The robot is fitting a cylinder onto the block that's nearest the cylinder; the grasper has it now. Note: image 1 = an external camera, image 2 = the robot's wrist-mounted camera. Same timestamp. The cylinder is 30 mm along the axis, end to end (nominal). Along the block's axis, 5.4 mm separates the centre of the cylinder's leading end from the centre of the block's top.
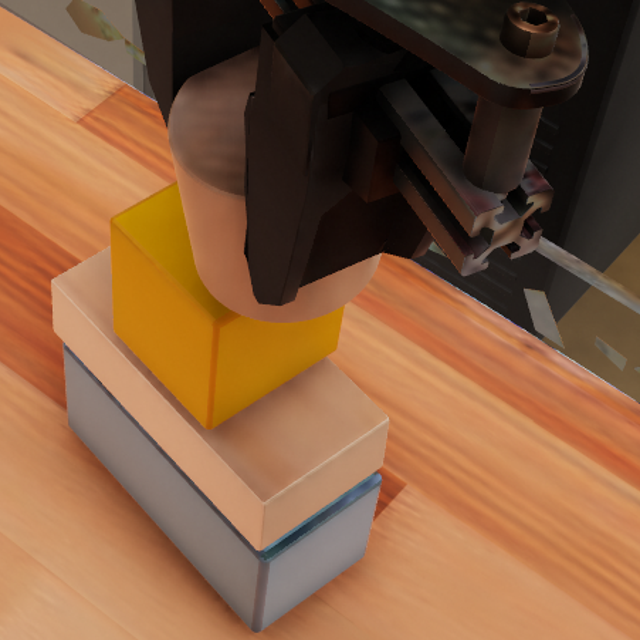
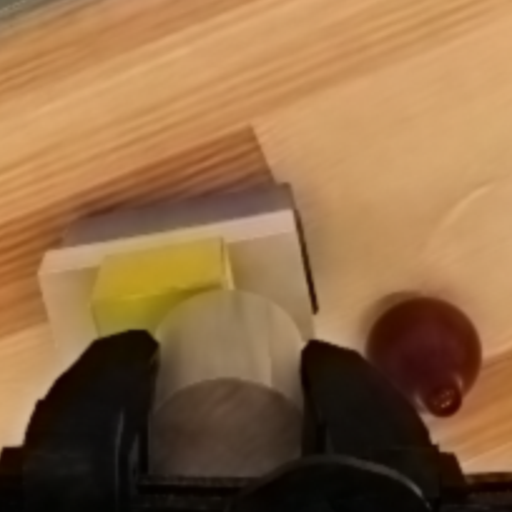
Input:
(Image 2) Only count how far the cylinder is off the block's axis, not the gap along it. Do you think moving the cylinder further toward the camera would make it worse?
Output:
Yes
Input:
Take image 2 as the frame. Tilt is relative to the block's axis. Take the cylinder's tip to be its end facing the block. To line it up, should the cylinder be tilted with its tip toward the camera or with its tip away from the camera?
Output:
Tilt it 10° with its tip away from the camera.
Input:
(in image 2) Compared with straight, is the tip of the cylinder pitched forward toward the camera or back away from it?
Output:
The tip is pitched forward toward the camera.
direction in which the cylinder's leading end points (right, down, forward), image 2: [-0.03, -0.27, 0.96]
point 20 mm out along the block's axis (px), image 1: (238, 138)
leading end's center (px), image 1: (288, 246)
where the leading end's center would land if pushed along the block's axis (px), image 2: (227, 340)
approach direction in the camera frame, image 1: [-0.05, 0.58, 0.82]
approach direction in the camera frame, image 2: [-0.04, -0.11, 0.99]
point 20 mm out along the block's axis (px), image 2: (167, 399)
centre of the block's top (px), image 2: (171, 355)
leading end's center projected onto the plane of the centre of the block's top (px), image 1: (285, 269)
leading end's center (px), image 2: (227, 351)
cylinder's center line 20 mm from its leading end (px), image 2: (227, 411)
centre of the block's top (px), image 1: (233, 228)
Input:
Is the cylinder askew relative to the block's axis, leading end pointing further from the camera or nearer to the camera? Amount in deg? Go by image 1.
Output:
further, 5°
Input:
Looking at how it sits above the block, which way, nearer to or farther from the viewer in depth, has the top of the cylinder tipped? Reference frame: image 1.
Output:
Toward the viewer
